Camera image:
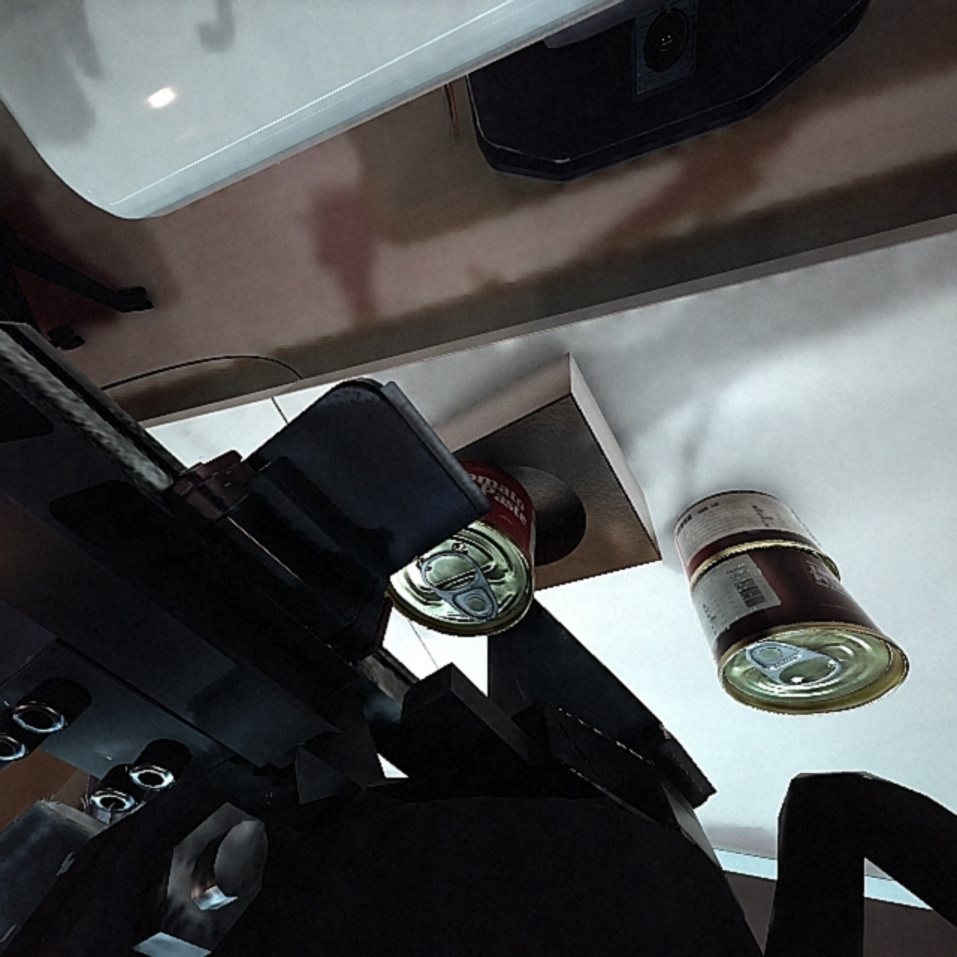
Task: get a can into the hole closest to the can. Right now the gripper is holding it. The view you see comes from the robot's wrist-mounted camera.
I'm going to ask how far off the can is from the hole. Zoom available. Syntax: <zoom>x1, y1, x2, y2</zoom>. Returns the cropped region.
<zoom>250, 360, 570, 680</zoom>
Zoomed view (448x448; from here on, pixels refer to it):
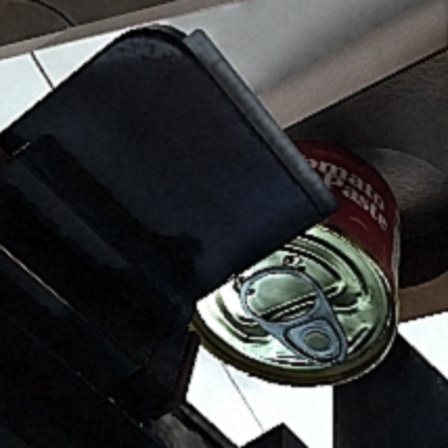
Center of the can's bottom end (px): (311, 216)
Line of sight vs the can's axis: 37°
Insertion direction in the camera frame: [0.19, -0.57, 0.80]
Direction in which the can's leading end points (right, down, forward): [0.17, -0.48, 0.86]
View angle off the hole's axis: 42°
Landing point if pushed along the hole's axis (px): (314, 207)
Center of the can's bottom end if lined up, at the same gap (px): (372, 234)

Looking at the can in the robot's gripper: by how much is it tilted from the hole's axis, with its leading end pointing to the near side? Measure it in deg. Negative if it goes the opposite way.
-6

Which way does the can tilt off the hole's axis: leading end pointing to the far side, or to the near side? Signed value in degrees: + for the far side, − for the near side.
6

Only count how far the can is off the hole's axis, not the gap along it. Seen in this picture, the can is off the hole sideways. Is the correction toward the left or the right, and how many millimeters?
Toward the right, 19 mm

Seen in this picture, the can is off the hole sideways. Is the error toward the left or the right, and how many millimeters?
Toward the left, 19 mm

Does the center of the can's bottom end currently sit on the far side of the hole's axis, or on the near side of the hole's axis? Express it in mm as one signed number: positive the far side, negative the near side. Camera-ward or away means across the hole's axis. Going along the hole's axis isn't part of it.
-1
